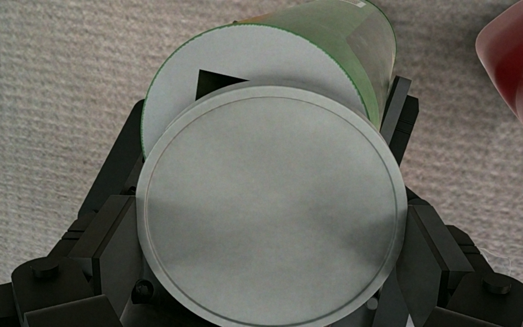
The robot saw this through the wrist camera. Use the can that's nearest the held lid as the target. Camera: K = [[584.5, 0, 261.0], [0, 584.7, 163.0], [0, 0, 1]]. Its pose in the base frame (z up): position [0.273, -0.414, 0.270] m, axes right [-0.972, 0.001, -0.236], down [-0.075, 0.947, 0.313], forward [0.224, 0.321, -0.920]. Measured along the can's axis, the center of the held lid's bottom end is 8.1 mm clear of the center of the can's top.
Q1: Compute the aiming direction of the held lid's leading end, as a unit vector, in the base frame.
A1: [0.20, -0.01, -0.98]
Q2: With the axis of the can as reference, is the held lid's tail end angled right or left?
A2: Right
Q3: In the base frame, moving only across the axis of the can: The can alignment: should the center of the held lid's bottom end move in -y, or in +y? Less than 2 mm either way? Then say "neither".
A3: -y
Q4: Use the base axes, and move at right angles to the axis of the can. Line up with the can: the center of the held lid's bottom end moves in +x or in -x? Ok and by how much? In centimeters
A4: +x, 0.75 cm
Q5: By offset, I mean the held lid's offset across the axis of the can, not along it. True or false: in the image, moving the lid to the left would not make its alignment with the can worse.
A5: True
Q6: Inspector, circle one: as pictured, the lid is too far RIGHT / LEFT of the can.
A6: Right
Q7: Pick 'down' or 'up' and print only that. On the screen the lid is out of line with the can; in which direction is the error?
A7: down
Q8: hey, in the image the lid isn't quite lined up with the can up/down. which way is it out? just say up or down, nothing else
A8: down
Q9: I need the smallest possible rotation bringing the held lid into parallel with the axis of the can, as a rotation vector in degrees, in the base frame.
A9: [0, 12, 0]
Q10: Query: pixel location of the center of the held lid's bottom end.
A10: [270, 207]
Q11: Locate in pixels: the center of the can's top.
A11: [251, 146]
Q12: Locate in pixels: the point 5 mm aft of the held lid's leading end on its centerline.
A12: [270, 215]
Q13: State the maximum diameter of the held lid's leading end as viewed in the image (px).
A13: 260 px
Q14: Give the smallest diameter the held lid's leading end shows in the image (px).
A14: 239 px
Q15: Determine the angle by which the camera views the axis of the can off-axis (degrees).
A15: 22.4°
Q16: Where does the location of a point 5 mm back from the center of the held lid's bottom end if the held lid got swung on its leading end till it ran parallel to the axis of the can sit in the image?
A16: [266, 215]
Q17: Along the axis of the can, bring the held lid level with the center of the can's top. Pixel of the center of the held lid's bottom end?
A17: [277, 196]
